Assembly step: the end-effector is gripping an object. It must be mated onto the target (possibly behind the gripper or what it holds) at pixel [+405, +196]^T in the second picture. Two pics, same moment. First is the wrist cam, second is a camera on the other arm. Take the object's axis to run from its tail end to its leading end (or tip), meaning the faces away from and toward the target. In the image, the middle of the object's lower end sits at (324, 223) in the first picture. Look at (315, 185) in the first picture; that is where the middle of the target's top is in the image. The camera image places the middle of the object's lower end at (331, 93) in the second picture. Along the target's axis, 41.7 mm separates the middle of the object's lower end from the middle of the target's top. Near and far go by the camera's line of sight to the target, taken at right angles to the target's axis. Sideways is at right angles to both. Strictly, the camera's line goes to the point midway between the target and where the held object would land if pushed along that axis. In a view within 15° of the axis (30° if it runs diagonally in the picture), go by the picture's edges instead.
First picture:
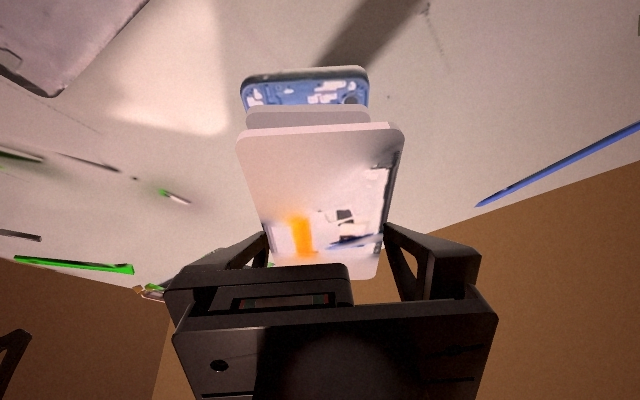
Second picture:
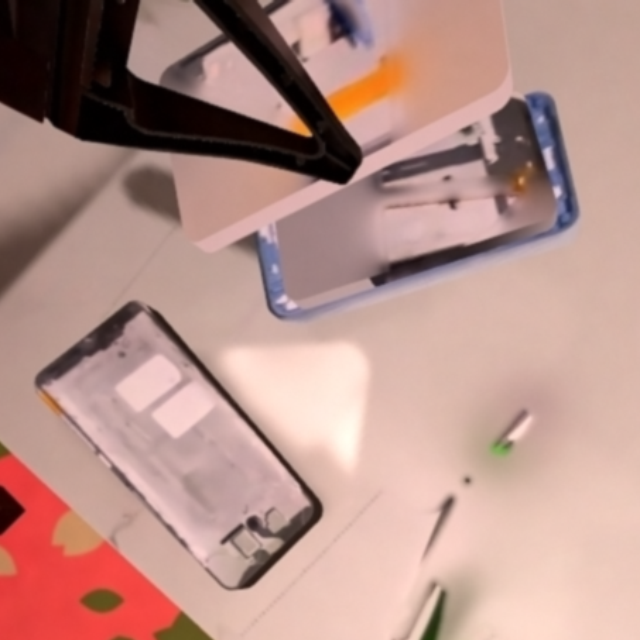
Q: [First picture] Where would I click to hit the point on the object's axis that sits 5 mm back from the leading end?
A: (325, 229)

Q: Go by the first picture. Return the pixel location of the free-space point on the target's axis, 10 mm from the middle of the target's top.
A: (315, 195)

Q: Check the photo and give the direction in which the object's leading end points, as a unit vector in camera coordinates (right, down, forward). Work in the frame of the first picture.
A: [-0.05, -0.74, 0.67]

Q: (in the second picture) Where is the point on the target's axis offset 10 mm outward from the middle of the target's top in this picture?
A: (397, 176)

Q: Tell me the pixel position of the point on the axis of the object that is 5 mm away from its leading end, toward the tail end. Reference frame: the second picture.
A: (321, 78)

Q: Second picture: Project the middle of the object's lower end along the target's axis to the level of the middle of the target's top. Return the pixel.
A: (380, 193)

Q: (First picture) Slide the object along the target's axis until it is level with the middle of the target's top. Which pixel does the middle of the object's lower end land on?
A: (321, 175)

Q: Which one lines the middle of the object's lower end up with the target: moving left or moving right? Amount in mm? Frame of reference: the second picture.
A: 11.2 mm right

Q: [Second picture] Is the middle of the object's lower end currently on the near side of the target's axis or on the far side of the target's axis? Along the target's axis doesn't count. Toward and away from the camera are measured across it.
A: far side

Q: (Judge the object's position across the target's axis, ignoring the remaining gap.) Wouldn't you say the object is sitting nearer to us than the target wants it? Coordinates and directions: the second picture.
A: No

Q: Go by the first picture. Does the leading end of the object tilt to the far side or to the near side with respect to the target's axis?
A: far side
